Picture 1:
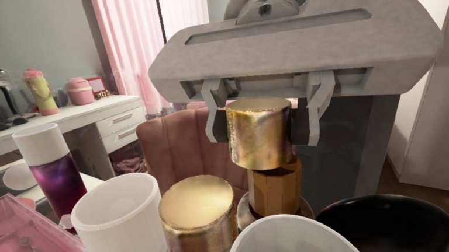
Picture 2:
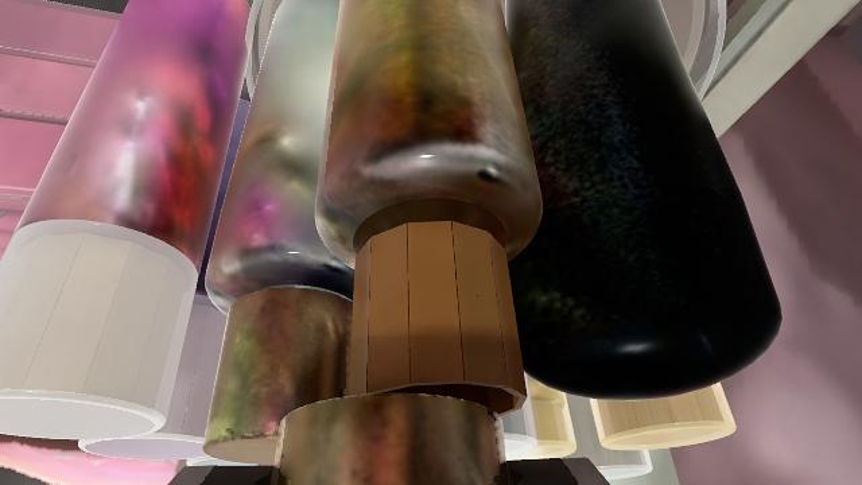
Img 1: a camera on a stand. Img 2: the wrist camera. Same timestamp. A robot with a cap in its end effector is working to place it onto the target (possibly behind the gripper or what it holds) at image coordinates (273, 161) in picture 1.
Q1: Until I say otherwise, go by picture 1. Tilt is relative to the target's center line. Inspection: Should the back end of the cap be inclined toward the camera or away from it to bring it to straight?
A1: The back end should be inclined 3° toward the camera.
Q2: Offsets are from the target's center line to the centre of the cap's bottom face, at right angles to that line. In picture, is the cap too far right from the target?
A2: No
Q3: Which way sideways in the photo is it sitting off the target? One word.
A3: left
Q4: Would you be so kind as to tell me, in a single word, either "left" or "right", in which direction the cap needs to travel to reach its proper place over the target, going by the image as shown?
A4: right
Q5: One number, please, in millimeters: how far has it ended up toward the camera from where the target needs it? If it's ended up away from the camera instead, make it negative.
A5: -2.8 mm
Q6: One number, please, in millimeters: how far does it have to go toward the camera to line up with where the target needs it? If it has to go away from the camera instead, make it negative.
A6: +2.8 mm
